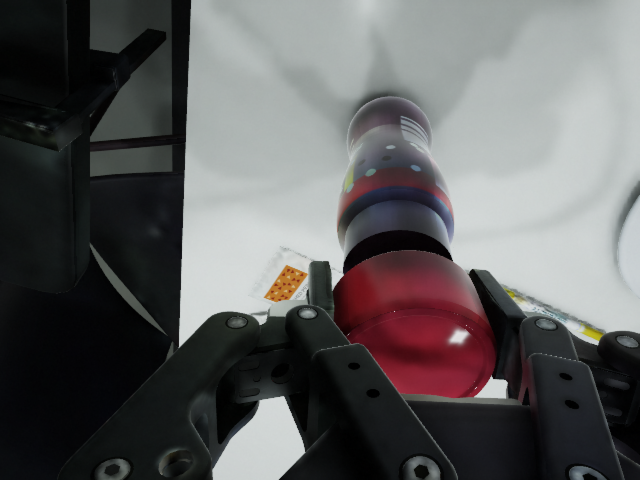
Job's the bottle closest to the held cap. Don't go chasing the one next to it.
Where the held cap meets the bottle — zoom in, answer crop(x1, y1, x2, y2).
crop(290, 160, 550, 420)
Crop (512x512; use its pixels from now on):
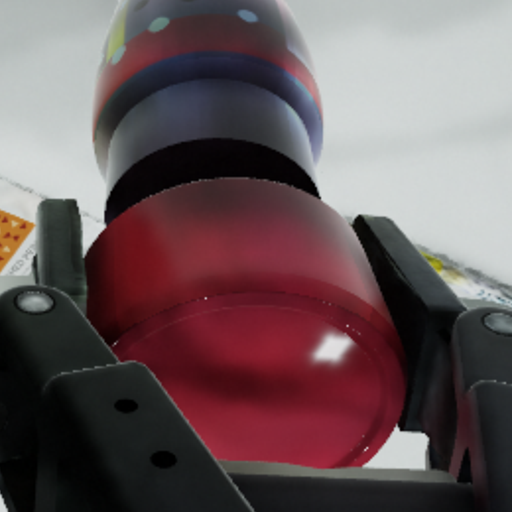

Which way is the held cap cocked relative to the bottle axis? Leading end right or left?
left

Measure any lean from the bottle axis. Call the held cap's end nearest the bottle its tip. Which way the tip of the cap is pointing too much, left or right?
It points too much to the left.

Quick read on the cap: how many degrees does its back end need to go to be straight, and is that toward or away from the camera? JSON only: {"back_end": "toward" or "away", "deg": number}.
{"back_end": "away", "deg": 8}

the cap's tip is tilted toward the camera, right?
no

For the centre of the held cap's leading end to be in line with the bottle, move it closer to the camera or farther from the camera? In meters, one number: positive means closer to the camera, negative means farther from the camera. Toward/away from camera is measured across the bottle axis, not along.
0.000

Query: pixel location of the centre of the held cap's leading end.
[218, 294]

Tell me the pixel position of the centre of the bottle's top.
[212, 221]

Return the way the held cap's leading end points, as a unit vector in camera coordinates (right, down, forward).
[0.04, -0.54, 0.84]

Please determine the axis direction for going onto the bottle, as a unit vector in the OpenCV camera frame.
[0.07, -0.65, 0.75]

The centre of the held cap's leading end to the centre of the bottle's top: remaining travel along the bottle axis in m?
0.018 m

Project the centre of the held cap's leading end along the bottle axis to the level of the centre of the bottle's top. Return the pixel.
[212, 221]
